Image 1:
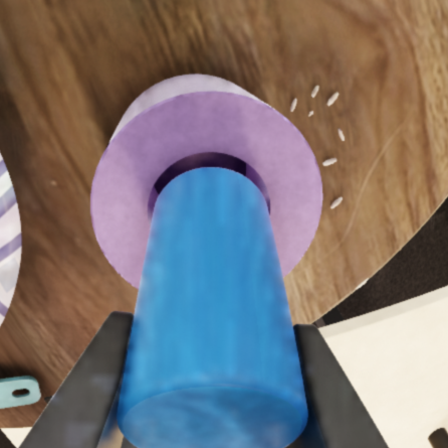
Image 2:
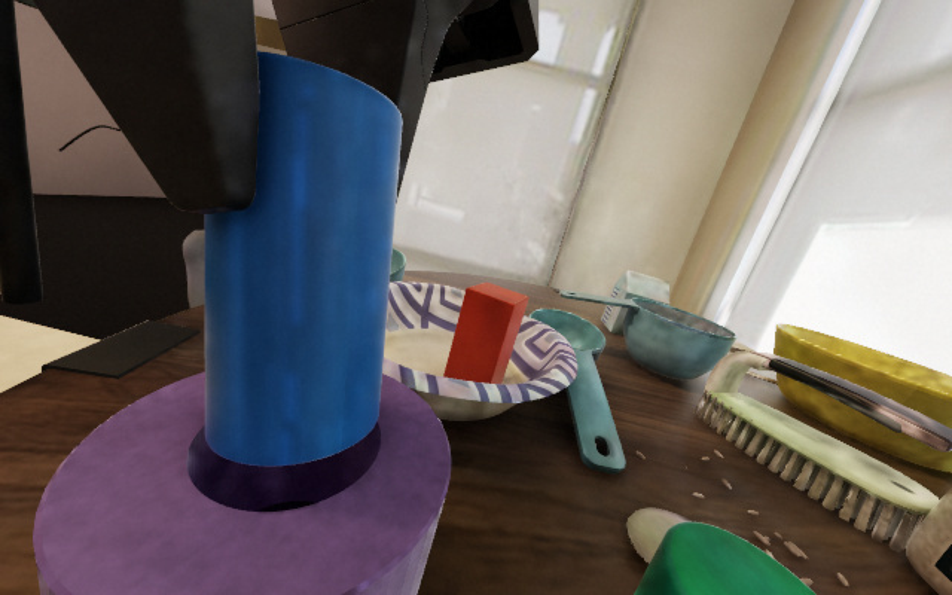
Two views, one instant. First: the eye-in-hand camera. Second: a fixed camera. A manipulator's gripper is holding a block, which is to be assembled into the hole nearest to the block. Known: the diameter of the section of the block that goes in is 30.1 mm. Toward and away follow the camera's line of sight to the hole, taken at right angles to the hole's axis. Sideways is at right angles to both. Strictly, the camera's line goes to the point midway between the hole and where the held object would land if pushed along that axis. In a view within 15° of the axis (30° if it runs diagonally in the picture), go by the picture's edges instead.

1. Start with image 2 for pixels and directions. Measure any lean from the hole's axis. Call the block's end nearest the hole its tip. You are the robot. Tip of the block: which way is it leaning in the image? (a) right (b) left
a
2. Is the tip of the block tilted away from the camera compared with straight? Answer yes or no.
no
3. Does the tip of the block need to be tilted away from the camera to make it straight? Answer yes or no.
yes
